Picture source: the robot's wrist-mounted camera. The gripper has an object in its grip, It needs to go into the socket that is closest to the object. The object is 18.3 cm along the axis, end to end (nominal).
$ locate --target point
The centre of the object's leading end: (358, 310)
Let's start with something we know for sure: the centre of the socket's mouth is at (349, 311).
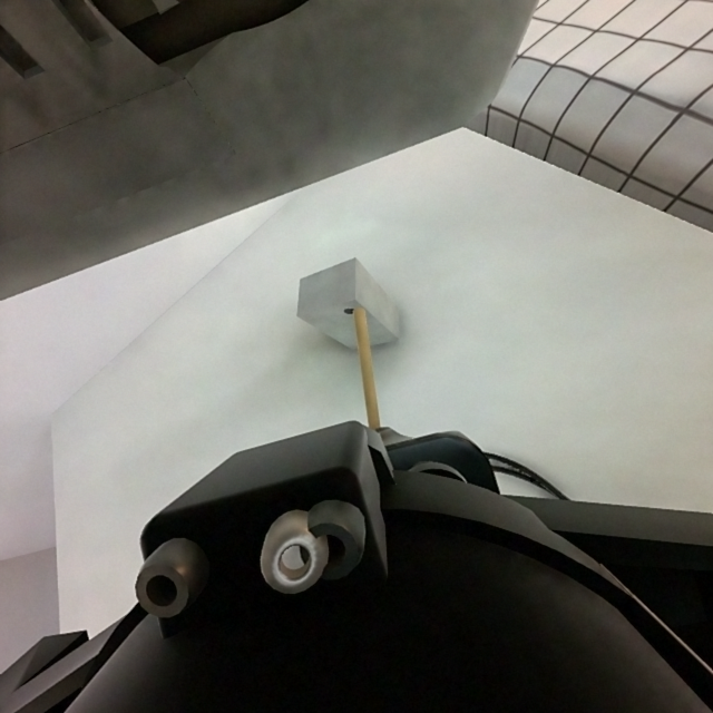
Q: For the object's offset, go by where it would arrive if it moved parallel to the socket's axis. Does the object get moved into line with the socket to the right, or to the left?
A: left
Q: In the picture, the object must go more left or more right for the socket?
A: More left
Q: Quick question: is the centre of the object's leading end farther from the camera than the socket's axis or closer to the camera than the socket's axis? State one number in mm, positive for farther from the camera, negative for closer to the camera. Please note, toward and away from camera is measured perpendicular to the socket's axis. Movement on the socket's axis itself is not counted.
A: -13.1
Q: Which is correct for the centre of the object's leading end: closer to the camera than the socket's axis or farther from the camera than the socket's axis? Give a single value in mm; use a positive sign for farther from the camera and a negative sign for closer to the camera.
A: -13.1
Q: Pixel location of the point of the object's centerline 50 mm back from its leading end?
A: (370, 398)
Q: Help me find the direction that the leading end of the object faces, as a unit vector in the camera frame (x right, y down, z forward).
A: [-0.12, -0.93, 0.34]
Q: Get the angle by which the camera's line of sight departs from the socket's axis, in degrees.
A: 61°
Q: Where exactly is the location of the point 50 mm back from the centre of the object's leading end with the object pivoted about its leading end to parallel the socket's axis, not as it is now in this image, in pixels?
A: (358, 399)
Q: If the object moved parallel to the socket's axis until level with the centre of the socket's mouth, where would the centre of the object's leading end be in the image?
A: (358, 300)
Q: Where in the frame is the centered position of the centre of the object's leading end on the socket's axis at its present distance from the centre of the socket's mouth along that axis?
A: (349, 321)
